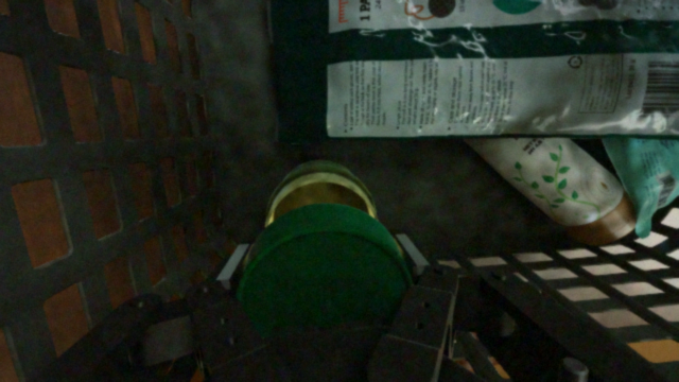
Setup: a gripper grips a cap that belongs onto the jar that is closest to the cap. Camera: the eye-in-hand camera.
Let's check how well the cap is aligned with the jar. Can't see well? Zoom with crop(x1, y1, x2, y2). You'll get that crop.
crop(160, 92, 450, 382)
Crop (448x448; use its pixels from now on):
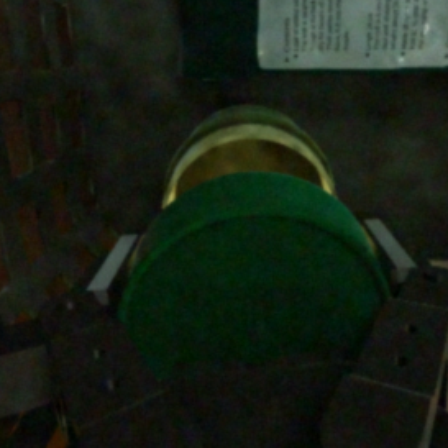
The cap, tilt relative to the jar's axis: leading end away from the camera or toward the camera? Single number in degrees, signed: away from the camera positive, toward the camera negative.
-4
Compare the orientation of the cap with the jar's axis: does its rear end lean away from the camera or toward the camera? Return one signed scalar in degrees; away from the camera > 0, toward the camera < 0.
4
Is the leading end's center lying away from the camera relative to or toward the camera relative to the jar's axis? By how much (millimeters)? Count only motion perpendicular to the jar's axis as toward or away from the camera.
Away, 8.1 mm
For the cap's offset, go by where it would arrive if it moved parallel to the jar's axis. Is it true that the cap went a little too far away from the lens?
Yes
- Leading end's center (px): (255, 285)
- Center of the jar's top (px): (251, 221)
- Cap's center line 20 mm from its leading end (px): (257, 330)
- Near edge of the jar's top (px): (245, 132)
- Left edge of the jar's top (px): (160, 229)
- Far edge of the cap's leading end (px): (262, 384)
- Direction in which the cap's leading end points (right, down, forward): [-0.07, -0.27, 0.96]
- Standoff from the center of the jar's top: 29.9 mm
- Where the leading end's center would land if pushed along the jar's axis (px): (252, 244)
